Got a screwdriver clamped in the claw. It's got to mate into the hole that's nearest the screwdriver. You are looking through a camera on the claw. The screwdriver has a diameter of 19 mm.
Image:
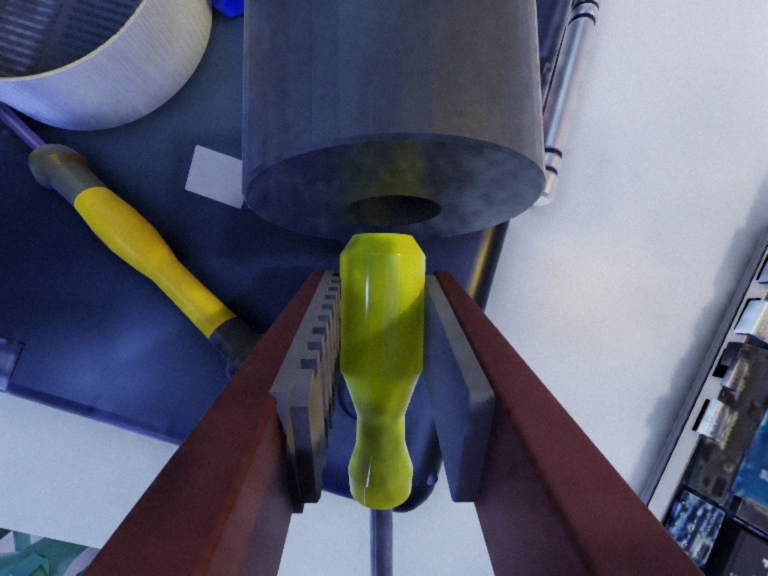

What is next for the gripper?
Swing the screwdriver's tail end 7° to the near side, pivoting on its leading end. Shift the screwdriver 2.2 mm right and 1.7 mm to the near side. Then slide it straight in.
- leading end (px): (382,235)
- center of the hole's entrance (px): (392,212)
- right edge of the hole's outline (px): (440,211)
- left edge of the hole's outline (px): (343,214)
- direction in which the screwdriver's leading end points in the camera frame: [0.01, -1.00, -0.05]
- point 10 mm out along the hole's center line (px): (393,258)
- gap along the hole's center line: 4.6 mm
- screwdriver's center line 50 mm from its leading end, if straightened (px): (386,470)
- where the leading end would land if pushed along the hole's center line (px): (382,215)
